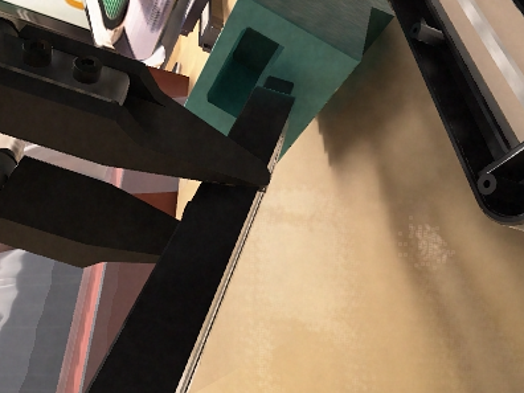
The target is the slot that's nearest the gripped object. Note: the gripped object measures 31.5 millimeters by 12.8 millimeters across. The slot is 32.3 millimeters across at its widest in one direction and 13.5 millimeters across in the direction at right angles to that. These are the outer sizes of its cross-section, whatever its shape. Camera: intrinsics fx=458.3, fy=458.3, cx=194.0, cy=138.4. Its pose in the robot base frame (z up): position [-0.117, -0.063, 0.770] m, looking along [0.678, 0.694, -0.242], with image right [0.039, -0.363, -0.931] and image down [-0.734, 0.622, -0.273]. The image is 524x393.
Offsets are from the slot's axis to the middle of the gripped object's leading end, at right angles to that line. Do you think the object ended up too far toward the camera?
No
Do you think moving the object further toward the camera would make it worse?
No
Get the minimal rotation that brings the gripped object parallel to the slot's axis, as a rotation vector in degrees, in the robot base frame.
[0, -1, 0]
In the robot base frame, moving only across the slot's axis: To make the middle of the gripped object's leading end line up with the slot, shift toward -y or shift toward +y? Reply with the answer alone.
-y
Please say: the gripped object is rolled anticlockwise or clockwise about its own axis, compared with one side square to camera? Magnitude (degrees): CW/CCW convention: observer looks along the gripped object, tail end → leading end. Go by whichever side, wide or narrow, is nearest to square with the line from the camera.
8° anticlockwise
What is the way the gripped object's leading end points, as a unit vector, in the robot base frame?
[0.93, 0.01, -0.36]
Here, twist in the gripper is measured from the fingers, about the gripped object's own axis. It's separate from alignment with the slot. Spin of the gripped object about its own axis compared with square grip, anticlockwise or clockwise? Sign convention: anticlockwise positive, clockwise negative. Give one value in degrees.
11
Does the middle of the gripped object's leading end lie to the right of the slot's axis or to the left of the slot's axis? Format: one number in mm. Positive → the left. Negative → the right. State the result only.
-14
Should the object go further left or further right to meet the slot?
left
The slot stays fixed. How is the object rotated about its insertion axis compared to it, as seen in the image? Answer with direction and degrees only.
counterclockwise 17 degrees
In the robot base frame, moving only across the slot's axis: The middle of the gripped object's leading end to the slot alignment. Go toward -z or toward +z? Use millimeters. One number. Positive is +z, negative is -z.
14
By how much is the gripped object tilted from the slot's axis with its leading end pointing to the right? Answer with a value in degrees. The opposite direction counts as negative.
1
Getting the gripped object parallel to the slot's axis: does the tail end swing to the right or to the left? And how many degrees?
1° right
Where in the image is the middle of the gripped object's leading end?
(273, 109)
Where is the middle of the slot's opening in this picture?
(241, 75)
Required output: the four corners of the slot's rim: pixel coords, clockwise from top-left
(244, 24), (284, 47), (238, 119), (204, 99)
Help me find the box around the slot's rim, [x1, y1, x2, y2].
[204, 24, 284, 119]
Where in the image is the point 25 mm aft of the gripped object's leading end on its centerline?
(251, 157)
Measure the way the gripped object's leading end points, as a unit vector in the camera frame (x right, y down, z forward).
[0.37, -0.58, 0.73]
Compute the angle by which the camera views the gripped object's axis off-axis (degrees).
36
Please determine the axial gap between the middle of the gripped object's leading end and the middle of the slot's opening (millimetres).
3
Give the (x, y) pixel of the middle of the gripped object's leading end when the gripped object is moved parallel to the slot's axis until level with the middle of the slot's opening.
(275, 105)
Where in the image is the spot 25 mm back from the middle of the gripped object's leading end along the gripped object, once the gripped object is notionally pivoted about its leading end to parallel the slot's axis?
(252, 159)
